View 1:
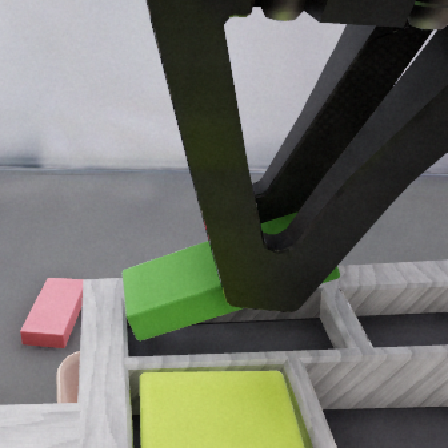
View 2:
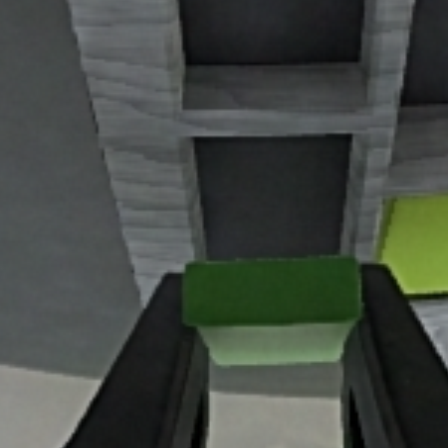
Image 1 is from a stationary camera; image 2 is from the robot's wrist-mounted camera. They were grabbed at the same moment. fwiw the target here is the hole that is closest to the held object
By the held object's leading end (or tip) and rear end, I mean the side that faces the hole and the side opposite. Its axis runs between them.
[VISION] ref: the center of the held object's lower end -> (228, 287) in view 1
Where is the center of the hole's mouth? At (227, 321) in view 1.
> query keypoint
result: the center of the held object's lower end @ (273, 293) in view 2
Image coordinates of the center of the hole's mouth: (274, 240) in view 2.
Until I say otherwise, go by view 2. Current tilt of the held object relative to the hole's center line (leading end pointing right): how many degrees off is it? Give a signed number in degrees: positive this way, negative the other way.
-1
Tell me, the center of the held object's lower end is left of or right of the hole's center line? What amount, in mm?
0 mm
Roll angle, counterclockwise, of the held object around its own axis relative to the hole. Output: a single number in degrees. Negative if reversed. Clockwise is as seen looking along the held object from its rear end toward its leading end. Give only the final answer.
2
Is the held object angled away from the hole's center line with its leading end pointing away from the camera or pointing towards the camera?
Towards
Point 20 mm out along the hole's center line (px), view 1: (227, 243)
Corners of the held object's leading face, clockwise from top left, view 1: (132, 294), (314, 233), (342, 279), (137, 343)
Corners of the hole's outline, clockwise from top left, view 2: (182, 139), (367, 135), (342, 310), (205, 313)
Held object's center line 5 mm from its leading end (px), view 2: (275, 329)
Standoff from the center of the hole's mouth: 9 mm
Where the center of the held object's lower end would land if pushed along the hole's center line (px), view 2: (272, 239)
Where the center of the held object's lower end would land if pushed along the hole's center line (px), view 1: (228, 320)
